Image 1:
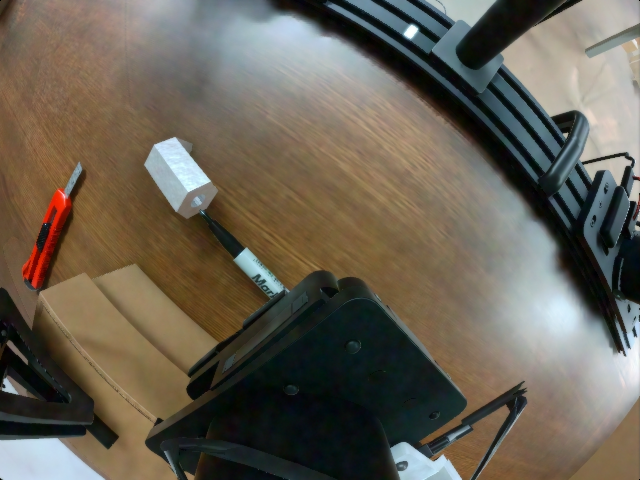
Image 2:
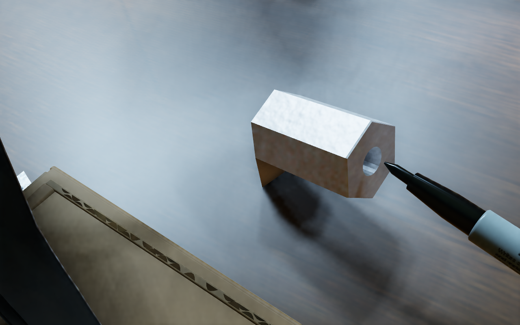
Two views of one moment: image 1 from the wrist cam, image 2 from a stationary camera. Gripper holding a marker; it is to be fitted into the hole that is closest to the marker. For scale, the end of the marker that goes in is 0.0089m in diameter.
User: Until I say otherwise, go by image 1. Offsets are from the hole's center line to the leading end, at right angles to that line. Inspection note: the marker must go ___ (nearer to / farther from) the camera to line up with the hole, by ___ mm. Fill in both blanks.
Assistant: Farther from, 3 mm
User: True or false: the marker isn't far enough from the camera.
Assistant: True
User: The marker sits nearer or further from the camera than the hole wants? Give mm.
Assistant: Nearer, 3 mm.
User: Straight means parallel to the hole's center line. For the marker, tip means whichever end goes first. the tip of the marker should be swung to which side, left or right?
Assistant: right
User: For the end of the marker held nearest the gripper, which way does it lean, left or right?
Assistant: right
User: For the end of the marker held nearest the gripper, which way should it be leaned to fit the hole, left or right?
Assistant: left
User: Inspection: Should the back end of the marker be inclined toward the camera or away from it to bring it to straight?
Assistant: The back end should be inclined 17° toward the camera.
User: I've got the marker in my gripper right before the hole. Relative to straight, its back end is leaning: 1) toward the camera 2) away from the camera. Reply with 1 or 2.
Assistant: 2
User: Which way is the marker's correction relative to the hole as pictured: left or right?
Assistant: Right
